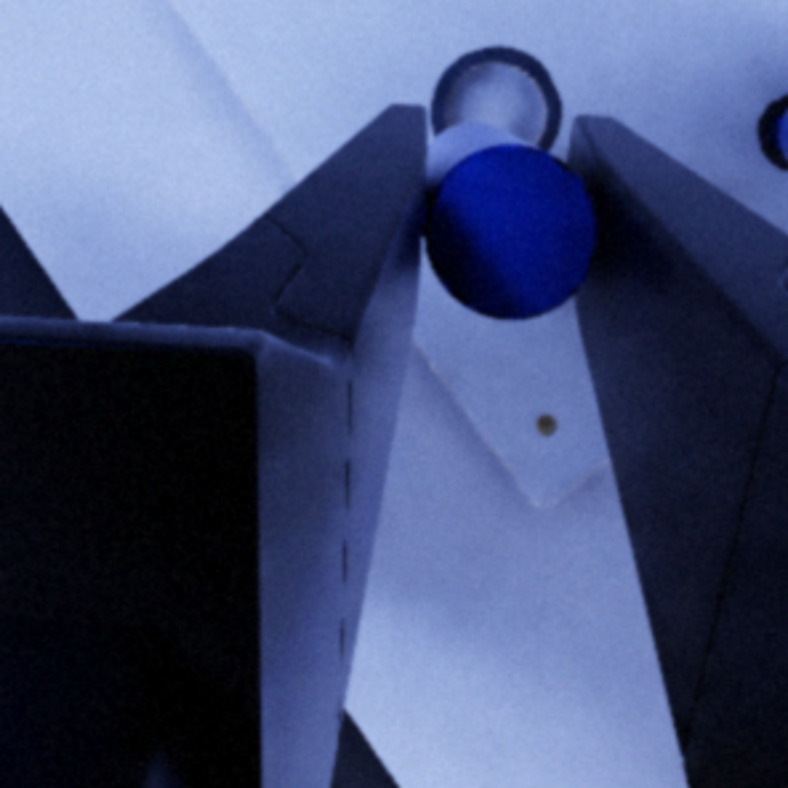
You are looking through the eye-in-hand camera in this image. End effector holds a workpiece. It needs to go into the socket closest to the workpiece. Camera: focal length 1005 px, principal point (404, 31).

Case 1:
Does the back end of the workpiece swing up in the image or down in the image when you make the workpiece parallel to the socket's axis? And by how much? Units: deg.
1° up

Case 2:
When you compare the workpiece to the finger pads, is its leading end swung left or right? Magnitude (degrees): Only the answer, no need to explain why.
0°

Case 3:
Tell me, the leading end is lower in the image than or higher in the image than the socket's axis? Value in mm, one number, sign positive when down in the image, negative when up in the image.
+8.9

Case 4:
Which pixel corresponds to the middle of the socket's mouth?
(495, 113)

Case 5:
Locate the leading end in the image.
(474, 179)

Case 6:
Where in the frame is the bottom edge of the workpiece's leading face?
(474, 236)

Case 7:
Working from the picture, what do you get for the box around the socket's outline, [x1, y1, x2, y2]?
[444, 62, 546, 164]

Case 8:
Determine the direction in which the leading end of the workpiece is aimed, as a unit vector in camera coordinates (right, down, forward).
[0.00, 0.05, 1.00]

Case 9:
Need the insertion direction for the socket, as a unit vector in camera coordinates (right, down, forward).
[0.05, 0.07, 1.00]

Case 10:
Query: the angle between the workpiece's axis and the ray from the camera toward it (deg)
7

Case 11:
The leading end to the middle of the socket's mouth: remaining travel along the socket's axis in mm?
Unclear from nearly end-on: about 10 to 28 mm. A side view would help.

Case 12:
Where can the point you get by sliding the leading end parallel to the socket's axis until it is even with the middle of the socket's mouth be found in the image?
(472, 166)
